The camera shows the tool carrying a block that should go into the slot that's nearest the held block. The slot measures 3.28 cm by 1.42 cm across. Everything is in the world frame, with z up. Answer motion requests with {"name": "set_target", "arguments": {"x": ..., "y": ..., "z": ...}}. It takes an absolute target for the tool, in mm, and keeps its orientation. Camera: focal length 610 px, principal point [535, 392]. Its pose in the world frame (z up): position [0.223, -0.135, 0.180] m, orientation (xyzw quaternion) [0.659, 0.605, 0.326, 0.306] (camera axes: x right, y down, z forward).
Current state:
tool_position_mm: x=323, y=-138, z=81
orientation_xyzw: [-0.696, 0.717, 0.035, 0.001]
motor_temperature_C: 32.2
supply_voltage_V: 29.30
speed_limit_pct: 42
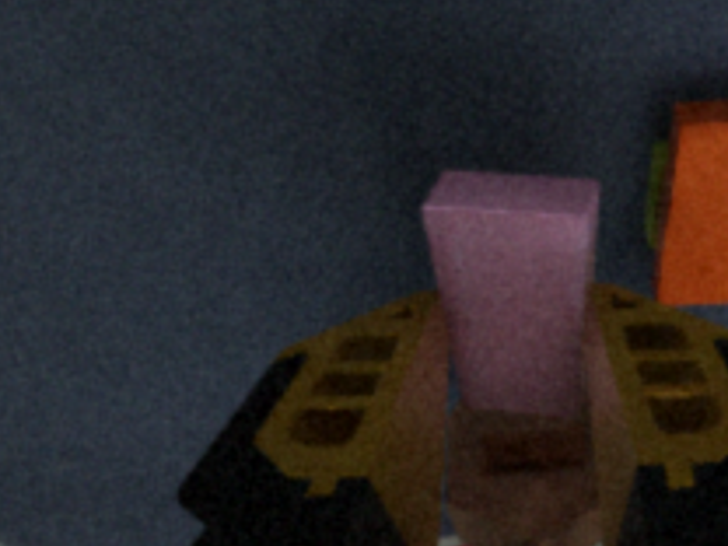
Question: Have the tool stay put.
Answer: {"name": "set_target", "arguments": {"x": 323, "y": -138, "z": 81}}
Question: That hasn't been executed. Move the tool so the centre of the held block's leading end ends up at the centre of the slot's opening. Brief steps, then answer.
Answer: Now at x=323, y=-138, z=81
Move by x=27, y=0, z=0
x: 323 + 27 = 350
y: -138 + 0 = -138
z: 81 + 0 = 81
Answer: {"name": "set_target", "arguments": {"x": 350, "y": -138, "z": 81}}
